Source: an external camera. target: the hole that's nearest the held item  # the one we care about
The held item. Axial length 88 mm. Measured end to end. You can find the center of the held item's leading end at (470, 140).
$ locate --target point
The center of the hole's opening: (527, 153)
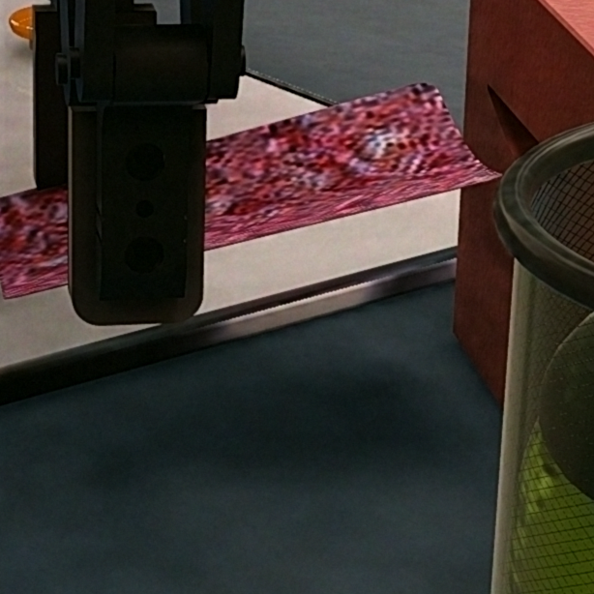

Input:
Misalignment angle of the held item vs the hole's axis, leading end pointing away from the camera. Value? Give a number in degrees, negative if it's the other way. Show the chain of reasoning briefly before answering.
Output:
If it were straight, the held item would be seen about 75° from end-on
It's seen about 80° from end-on
Its rear end leans 80 - 75 = 5° further from the camera, so its leading end points nearer to the camera
Final answer: -5
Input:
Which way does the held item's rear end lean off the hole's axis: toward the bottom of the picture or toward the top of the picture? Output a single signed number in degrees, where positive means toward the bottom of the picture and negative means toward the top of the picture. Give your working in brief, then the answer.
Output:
Leading end at (470, 140)
50 mm back along its center line: (203, 209)
If it were straight, that would be at (197, 149)
The difference has a component of 60.3 px toward the bottom of the picture
At about 5.64 px/mm, that's 60.3 / 5.64 = 10.7 mm
Its rear end leans asin(10.7 / 50) = 12° that way, so its leading end points toward the top of the picture
Final answer: 12
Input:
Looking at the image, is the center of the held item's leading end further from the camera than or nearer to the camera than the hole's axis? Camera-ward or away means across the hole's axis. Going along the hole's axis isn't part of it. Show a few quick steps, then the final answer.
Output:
Leading end at (470, 140), hole at (527, 153)
Gap along the axis ≈ 9.9 mm
Pushed straight in, it lands at (523, 139)
Its miss has a component of 3.7 px further from the camera
Scale that way ≈ 1.5 px/mm
Offset = 3.7 / 1.5 = 2.5 mm
Final answer: Further
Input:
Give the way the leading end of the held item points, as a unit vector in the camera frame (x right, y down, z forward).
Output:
[0.95, -0.26, 0.16]
